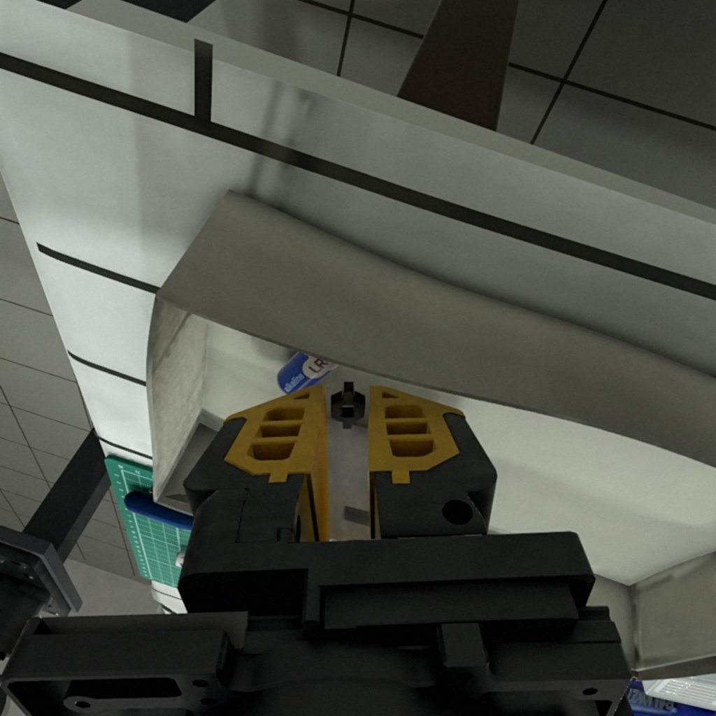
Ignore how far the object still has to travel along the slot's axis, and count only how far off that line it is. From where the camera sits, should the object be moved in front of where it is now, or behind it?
in front

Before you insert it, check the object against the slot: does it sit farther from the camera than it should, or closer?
Farther

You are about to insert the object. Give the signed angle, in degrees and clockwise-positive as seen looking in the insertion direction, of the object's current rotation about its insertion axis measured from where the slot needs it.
-16°

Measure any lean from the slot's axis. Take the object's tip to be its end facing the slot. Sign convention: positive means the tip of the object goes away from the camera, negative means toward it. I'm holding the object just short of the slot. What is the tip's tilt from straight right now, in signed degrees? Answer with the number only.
5

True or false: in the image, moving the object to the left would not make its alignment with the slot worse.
False

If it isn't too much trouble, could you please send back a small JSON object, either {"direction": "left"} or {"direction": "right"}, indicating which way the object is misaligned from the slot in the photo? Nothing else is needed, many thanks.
{"direction": "left"}

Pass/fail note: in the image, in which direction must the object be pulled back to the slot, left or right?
Right
